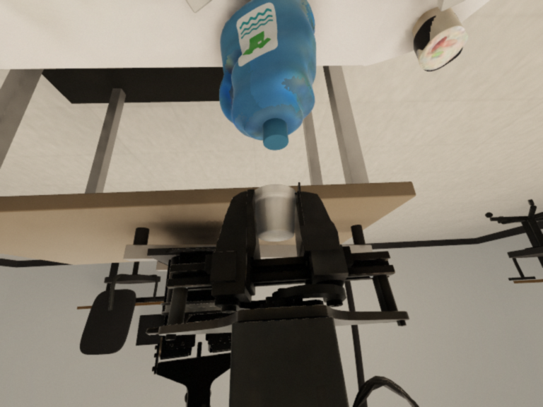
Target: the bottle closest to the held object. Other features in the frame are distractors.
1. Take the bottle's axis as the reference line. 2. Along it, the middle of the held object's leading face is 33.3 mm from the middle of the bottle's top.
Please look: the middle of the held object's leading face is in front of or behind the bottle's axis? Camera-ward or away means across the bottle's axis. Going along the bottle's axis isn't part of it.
Behind
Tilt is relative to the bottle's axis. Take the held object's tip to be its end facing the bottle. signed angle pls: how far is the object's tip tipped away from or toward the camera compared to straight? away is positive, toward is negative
+4.6°
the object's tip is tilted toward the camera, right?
no
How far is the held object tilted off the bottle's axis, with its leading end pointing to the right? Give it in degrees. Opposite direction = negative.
0.9
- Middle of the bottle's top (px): (275, 143)
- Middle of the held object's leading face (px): (274, 195)
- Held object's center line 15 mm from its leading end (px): (275, 220)
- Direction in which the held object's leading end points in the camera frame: [-0.04, -0.90, 0.44]
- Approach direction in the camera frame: [-0.06, -0.93, 0.37]
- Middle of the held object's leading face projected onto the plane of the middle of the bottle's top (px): (270, 145)
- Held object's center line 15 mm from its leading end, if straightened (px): (275, 220)
